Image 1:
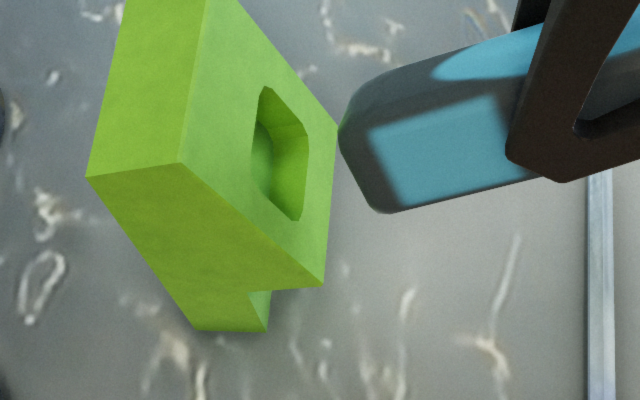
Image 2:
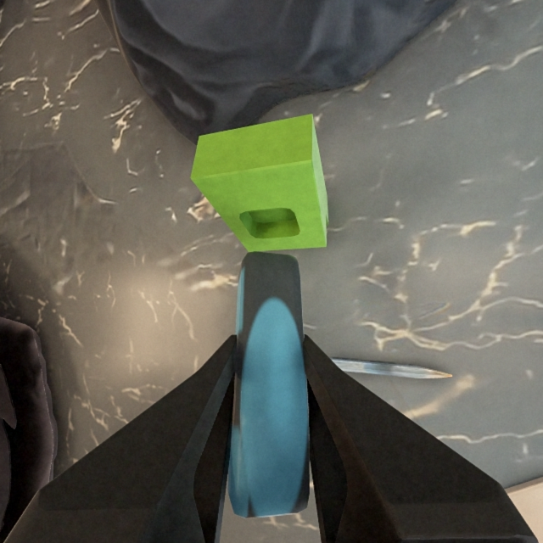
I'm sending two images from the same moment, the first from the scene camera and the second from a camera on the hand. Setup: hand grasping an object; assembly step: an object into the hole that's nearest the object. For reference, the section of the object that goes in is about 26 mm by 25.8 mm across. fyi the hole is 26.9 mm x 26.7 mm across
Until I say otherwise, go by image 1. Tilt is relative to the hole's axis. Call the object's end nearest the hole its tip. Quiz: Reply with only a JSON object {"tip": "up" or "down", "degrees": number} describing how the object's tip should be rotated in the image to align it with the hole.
{"tip": "up", "degrees": 7}
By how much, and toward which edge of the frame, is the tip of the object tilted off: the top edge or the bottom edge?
7° toward the bottom edge
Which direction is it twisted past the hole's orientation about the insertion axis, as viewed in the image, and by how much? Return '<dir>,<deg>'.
clockwise,27
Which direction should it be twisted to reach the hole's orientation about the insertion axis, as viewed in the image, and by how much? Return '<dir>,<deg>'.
counterclockwise,27
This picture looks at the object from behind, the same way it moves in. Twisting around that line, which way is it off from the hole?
Clockwise.
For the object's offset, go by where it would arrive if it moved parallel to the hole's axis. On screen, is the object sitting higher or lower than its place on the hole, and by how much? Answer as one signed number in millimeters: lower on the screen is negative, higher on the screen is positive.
-2.0 mm
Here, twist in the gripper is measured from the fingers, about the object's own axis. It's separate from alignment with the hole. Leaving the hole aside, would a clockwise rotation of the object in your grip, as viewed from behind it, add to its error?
Yes
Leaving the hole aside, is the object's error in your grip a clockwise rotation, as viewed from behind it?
Yes
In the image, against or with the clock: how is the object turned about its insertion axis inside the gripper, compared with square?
with the clock
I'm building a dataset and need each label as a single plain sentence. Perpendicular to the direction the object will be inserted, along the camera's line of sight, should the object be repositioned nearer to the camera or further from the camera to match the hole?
It should be repositioned nearer to the camera.
